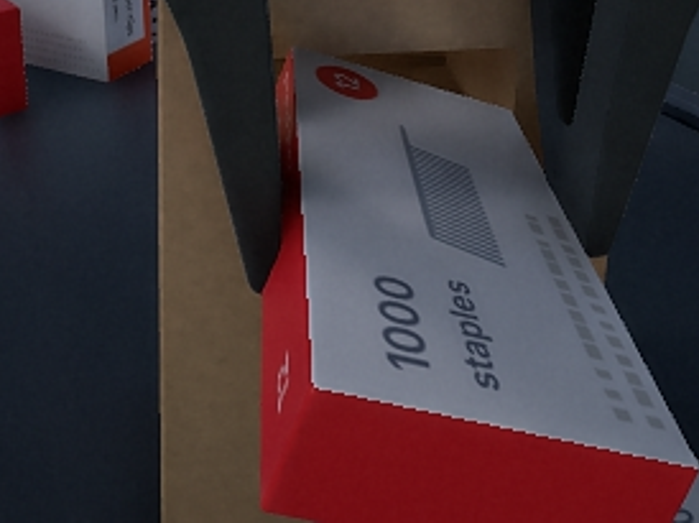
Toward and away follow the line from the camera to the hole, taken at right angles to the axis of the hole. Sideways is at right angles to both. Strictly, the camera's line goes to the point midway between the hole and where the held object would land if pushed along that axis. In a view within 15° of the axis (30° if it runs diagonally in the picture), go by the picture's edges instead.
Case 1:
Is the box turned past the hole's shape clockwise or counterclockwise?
clockwise
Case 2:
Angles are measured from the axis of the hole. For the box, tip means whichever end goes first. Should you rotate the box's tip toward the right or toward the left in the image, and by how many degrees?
Toward the left, 6.2°
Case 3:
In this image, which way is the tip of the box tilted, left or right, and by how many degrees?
Right, 6.2 degrees
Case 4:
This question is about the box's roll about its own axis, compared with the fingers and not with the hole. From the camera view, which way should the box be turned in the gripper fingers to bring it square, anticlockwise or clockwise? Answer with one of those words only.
anticlockwise
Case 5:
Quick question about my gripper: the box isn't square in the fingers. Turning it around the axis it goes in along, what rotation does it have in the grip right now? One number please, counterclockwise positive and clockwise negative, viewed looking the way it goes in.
-20.3°
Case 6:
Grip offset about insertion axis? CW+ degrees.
+20.3°
